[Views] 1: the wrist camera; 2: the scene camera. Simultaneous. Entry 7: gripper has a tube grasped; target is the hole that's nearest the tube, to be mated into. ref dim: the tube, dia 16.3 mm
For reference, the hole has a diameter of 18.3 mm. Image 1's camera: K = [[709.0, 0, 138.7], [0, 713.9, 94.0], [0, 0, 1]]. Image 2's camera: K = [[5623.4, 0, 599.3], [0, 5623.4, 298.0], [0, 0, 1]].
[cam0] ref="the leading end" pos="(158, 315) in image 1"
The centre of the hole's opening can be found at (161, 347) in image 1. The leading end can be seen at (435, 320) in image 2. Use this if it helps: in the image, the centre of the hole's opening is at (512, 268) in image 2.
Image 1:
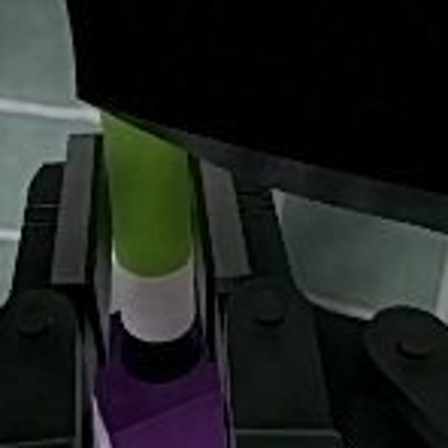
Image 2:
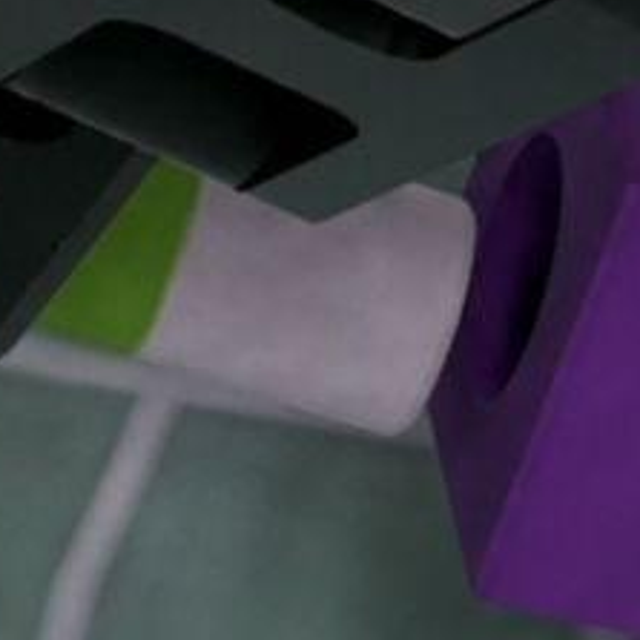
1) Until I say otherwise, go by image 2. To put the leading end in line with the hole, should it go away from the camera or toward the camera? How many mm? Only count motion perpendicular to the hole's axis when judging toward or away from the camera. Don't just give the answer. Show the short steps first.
Image 2: leading end at (435, 320), hole at (512, 268)
Image 1: leading end at (158, 315), hole at (161, 347)
Let g be the gap along the axis, d the offset away from image 2's camera, and s the offset downward in image 2
s ≈ 4.5 mm
In image 2 it looks 4.1 mm out along the axis: 0.96 g + 0.26 d = 4.1
In image 1 it looks 0.7 mm across the axis (right is positive): 0.78 d - 0.62 s = 0.7
Solving: g = 3.1 mm, d = 4.5 mm
Answer: toward, 4.5 mm
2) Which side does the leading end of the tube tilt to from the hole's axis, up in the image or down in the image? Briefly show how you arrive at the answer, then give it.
Leading end at (435, 320)
20 mm back along its center line: (148, 229)
If it were straight, that would be at (145, 250)
The difference has a component of 20.2 px up in the image
At about 15.39 px/mm, that's 20.2 / 15.39 = 1.3 mm
Its rear end leans asin(1.3 / 20) = 4° that way, so its leading end points down in the image
Answer: down
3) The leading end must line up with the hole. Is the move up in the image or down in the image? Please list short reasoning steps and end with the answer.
Leading end at (435, 320), hole at (512, 268)
Gap along the axis ≈ 3.0 mm
Pushed straight in, it lands at (478, 330)
Its miss has a component of 68.2 px down in the image
Scale that way ≈ 15.24 px/mm
Offset = 68.2 / 15.24 = 4.5 mm
Answer: up
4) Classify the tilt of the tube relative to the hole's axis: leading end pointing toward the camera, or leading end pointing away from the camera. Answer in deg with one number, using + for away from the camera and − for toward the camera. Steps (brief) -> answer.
If it were straight, the tube would be seen about 75° from end-on
It's seen about 78° from end-on
Its rear end leans 78 - 75 = 3° away from the camera, so its leading end points toward the camera
Answer: -3
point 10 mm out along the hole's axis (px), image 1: (154, 313)
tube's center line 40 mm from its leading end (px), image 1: (147, 164)
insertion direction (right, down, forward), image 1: [0.15, 0.88, 0.46]
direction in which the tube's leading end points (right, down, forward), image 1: [0.07, 0.88, 0.47]
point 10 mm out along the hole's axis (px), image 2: (367, 233)
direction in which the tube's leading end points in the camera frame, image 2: [0.93, 0.29, 0.23]
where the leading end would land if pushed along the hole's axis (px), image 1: (160, 325)
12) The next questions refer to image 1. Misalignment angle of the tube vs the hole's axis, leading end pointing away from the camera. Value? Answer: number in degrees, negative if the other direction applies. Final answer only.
1
